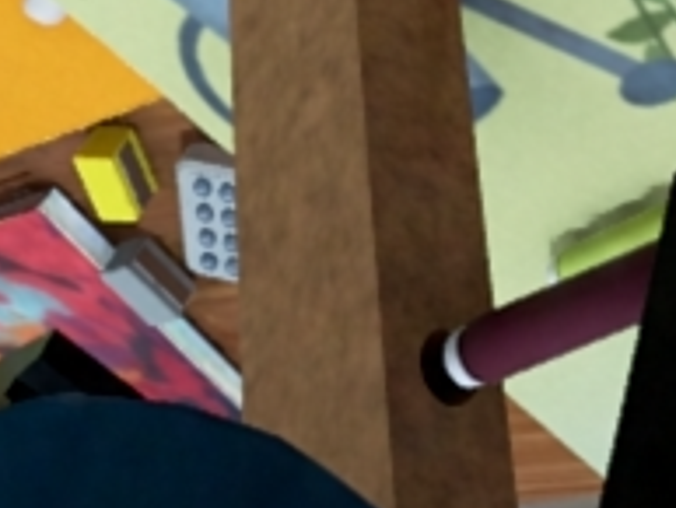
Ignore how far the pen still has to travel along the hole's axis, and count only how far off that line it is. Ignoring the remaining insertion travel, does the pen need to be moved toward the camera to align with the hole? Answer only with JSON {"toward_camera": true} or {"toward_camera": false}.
{"toward_camera": false}
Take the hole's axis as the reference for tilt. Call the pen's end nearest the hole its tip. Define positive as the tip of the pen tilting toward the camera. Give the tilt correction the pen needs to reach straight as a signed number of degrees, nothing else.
-4
